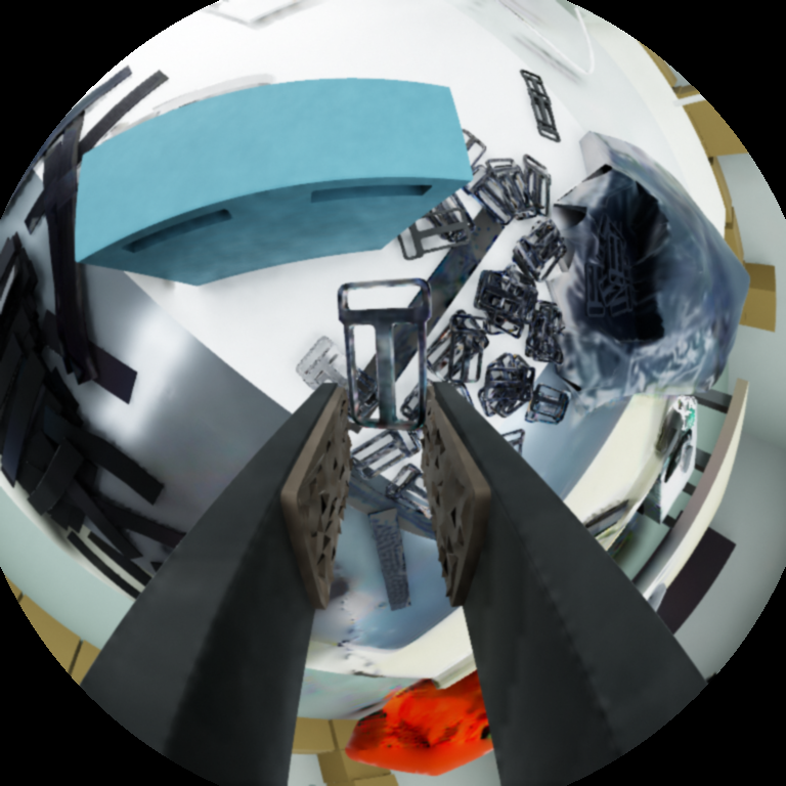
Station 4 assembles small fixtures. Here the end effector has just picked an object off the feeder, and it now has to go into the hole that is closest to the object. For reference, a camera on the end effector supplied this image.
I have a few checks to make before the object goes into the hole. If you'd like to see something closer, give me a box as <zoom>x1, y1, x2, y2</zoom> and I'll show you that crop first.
<zoom>160, 90, 570, 500</zoom>
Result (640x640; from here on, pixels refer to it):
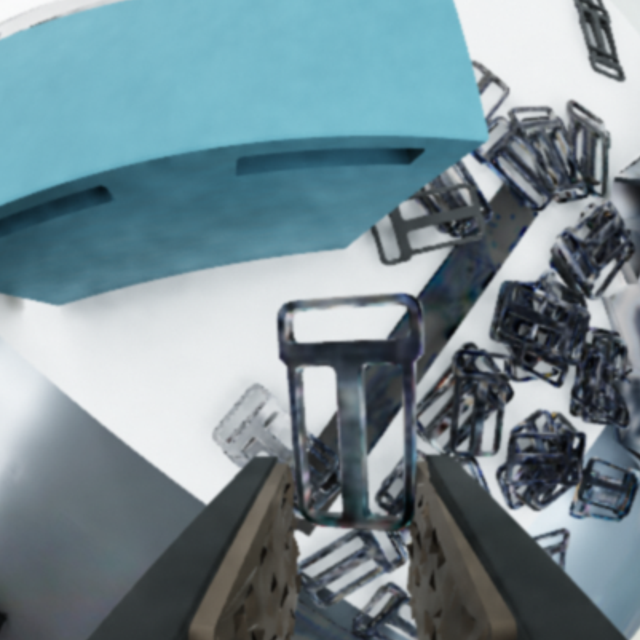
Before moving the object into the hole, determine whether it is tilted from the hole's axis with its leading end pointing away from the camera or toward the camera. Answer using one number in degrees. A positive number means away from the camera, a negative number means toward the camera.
1
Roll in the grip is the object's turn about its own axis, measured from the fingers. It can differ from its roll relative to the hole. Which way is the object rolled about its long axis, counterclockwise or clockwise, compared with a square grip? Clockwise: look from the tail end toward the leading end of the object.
Counterclockwise
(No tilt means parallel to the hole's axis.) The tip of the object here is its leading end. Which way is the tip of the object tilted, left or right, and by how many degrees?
Right, 6 degrees
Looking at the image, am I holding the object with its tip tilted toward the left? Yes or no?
No
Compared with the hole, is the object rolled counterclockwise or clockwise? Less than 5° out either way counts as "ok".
Counterclockwise
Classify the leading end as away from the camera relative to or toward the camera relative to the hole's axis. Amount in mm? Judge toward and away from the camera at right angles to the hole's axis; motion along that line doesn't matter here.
Away, 3.2 mm
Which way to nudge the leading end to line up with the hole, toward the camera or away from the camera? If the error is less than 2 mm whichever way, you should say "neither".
Toward
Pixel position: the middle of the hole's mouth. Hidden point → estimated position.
(331, 158)
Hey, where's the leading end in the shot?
(346, 296)
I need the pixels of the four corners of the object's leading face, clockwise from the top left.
(276, 302), (418, 291), (420, 292), (283, 302)
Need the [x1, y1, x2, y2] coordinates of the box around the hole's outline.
[235, 148, 427, 176]
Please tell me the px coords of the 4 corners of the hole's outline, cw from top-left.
(236, 157), (427, 148), (409, 164), (235, 176)
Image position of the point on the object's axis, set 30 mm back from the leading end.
(356, 492)
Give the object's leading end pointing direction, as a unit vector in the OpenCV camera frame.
[-0.04, -0.95, -0.29]
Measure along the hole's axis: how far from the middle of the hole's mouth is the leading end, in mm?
20.5 mm
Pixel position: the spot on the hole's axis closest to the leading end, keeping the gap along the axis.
(351, 293)
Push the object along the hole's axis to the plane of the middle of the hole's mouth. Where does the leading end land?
(326, 166)
